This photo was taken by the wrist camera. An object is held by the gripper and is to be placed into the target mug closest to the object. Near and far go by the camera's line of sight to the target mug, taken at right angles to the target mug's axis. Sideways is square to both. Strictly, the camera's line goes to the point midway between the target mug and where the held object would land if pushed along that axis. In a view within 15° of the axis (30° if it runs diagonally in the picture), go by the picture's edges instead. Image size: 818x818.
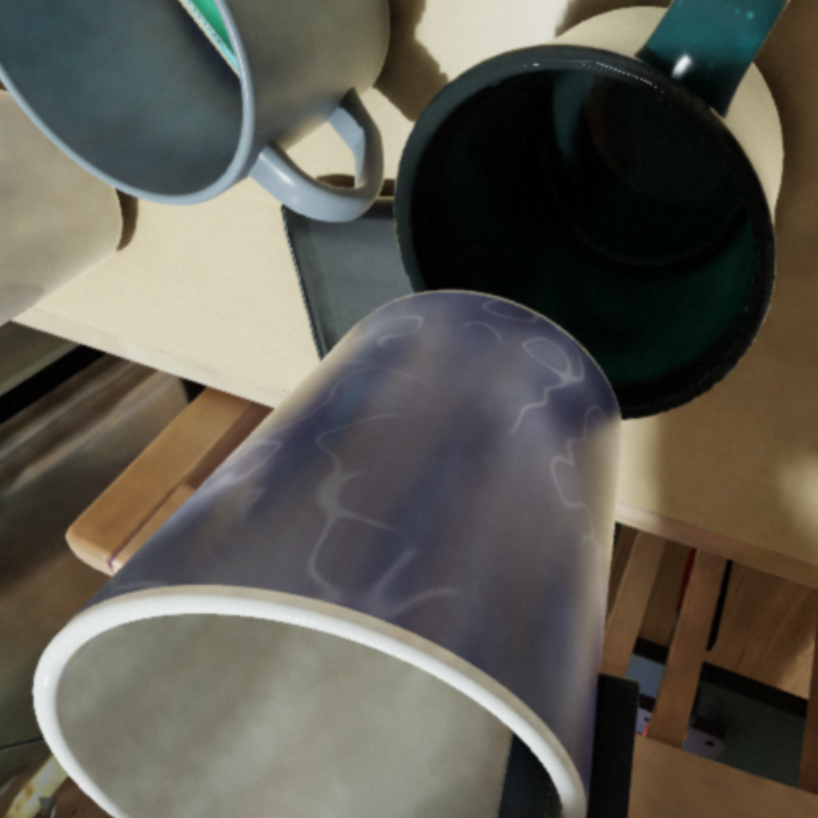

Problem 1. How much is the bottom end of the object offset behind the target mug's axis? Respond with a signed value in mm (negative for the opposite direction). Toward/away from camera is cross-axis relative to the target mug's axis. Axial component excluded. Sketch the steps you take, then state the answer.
Leading end at (474, 431), target mug at (573, 266)
Gap along the axis ≈ 41.3 mm
Pushed straight in, it lands at (529, 345)
Its miss has a component of 89.5 px away from the viewer
Scale that way ≈ 2.97 px/mm
Offset = 89.5 / 2.97 = 30.1 mm
So: 30.1
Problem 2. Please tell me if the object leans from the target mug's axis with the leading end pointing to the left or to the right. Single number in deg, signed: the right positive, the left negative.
-5
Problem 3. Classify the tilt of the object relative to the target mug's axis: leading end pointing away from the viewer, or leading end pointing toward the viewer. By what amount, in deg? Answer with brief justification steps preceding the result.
If it were straight, the object would be seen about 46° from end-on
It's seen about 37° from end-on
Its rear end leans 46 - 37 = 9° toward the viewer, so its leading end points away from the viewer
So: 9 degrees away
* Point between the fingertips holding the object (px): (575, 687)
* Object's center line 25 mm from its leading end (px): (446, 493)
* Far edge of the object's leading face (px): (415, 522)
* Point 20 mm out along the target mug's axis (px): (549, 301)
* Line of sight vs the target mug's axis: 31 degrees
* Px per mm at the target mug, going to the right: 3.8
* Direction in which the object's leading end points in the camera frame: [0.12, -0.55, 0.82]
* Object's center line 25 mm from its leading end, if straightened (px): (429, 499)
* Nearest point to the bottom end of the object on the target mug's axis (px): (518, 347)
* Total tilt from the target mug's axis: 11 degrees
